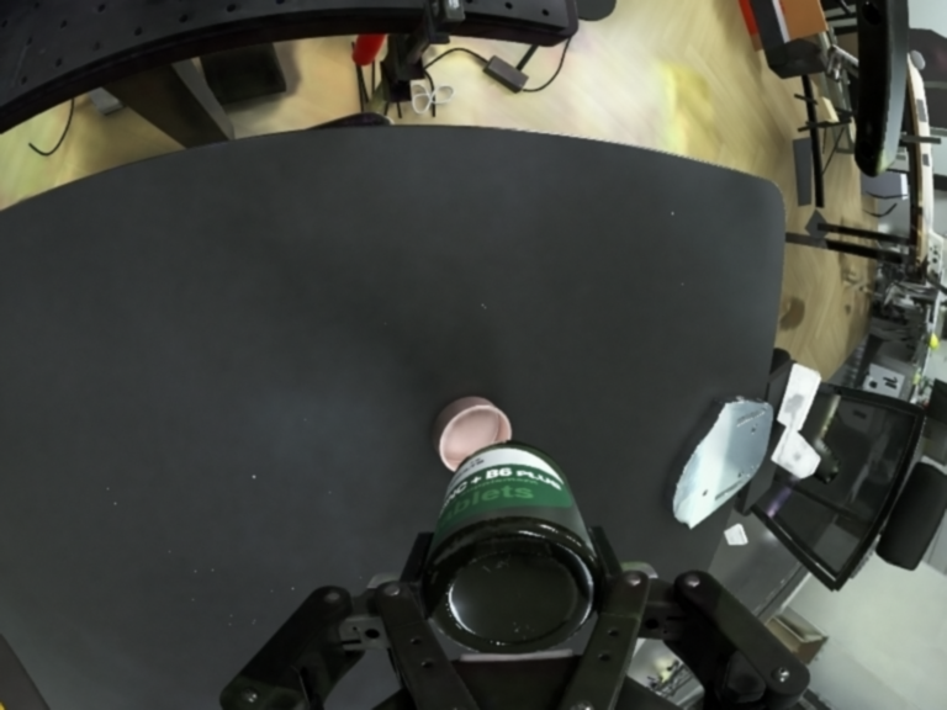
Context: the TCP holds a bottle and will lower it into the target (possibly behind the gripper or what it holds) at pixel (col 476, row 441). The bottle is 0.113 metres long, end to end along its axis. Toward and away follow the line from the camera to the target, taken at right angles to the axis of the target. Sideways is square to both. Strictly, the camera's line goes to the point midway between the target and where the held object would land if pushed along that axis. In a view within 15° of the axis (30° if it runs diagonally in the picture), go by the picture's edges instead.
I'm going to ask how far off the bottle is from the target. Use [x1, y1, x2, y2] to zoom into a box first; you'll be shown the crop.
[390, 330, 770, 710]
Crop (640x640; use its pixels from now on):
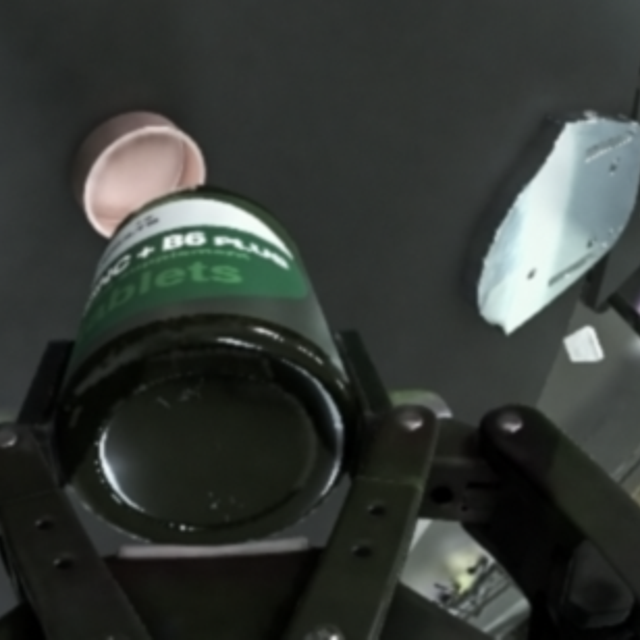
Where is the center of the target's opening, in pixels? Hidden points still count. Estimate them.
(146, 187)
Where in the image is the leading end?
(198, 248)
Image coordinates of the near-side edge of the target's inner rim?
(113, 149)
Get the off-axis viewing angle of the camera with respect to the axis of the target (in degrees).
37
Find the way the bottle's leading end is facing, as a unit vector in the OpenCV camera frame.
[0.06, -0.10, 0.99]
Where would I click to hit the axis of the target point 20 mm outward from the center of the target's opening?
(167, 211)
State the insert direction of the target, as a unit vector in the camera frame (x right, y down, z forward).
[-0.39, -0.28, 0.88]
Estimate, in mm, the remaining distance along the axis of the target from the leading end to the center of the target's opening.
47 mm
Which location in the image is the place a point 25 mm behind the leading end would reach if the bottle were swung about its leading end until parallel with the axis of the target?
(233, 287)
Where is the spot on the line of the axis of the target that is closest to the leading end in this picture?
(199, 248)
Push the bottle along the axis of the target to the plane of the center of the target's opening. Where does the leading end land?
(145, 187)
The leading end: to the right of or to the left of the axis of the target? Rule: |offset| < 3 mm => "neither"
neither
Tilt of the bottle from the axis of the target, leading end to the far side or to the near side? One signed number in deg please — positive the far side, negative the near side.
25
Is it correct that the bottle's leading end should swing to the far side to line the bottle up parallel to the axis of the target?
no
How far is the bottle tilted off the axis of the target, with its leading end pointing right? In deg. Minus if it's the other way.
14
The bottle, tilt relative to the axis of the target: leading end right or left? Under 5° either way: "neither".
right
